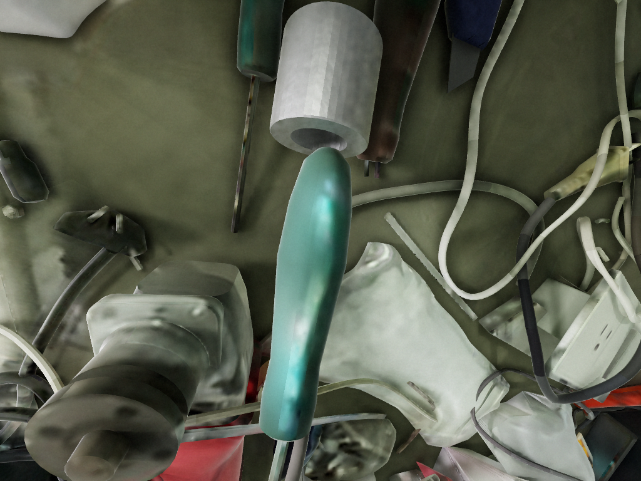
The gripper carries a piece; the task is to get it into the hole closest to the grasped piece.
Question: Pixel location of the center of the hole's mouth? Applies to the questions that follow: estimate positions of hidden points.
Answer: [318, 141]
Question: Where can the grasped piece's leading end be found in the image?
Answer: [330, 151]
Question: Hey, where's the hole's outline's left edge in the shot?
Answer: [290, 136]
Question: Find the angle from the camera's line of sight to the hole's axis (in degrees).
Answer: 69
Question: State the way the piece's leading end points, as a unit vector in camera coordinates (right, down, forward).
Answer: [0.18, -0.97, 0.16]
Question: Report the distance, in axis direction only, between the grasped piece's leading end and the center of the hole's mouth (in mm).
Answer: 1
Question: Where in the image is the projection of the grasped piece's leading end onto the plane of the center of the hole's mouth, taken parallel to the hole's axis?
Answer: [331, 148]
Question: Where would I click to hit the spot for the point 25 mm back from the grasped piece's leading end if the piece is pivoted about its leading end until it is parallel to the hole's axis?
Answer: [322, 206]
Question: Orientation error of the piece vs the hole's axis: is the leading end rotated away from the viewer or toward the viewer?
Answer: away
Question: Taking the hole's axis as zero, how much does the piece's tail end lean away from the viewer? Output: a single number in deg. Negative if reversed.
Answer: -10
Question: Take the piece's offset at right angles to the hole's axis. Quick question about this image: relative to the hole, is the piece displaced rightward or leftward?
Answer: It's displaced rightward.
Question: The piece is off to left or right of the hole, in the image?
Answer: Right
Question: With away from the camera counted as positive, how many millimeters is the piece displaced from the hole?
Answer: 6 mm
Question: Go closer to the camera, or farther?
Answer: Closer.
